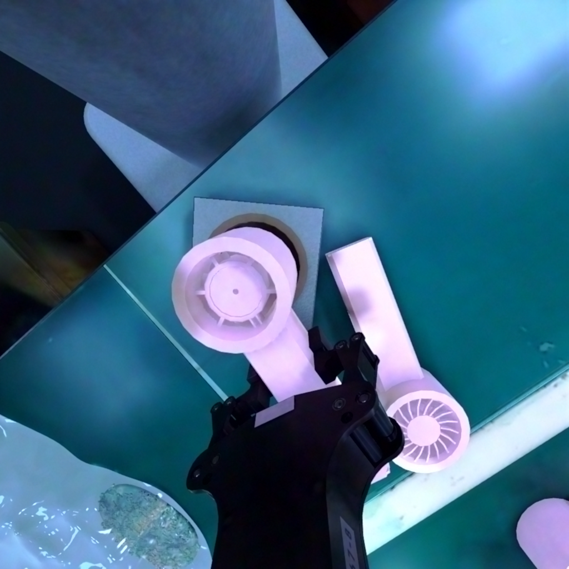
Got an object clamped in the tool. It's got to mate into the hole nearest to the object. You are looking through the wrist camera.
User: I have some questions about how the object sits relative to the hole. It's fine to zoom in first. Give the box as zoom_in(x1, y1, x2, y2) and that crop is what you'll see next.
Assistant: zoom_in(170, 190, 340, 360)
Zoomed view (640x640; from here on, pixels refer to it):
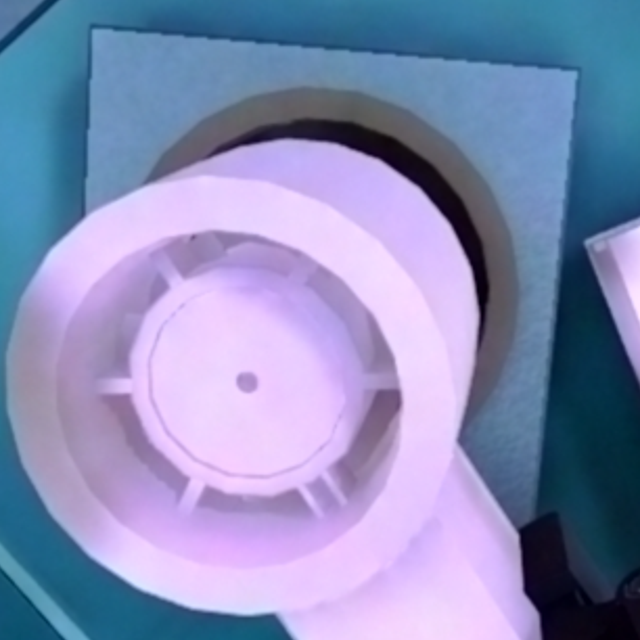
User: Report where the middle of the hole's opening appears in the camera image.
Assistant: (315, 294)
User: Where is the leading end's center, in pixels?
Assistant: (301, 319)
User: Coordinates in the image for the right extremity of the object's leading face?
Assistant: (479, 323)
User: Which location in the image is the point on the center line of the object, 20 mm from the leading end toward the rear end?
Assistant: (274, 350)
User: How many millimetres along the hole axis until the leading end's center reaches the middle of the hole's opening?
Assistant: Can't tell exactly when looking along the axis: probably 11 to 36 mm. A look from the side would settle it.
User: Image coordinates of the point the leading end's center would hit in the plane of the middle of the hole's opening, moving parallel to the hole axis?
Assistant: (319, 299)
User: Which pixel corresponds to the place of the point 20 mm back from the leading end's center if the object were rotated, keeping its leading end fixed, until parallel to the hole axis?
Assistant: (283, 337)
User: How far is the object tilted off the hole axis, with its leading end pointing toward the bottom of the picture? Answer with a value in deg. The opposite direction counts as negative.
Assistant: -6
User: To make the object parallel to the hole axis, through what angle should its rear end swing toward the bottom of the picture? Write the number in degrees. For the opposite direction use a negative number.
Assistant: -6
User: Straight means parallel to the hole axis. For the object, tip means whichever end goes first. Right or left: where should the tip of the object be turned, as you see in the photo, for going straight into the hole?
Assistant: left
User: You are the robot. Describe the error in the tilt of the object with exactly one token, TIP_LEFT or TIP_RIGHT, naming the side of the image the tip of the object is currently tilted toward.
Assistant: TIP_RIGHT
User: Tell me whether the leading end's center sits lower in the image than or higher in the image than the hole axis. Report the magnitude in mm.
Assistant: 1.1 mm lower
